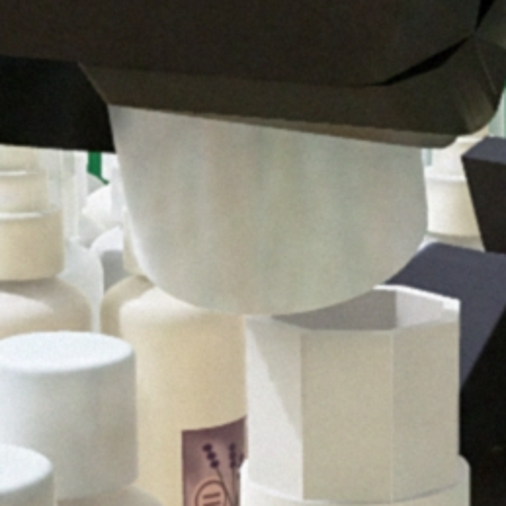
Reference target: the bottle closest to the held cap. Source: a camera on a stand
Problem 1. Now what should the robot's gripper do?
Tilt the held cap's upper end 6.3° right and 22.2° away from the camera, pivoting on its bottom. Move the held cap 6.4 mm right and 6.4 mm away from the camera. Then guide it straight on.
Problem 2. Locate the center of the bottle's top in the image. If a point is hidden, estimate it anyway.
(355, 307)
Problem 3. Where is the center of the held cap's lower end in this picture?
(282, 231)
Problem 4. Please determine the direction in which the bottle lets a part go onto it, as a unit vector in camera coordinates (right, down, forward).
[-0.03, 0.96, 0.27]
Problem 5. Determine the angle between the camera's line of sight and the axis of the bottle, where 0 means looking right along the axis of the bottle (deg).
76.5
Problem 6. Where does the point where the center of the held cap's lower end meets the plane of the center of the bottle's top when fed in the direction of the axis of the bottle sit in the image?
(283, 324)
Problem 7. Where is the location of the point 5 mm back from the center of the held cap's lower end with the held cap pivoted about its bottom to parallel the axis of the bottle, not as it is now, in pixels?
(282, 173)
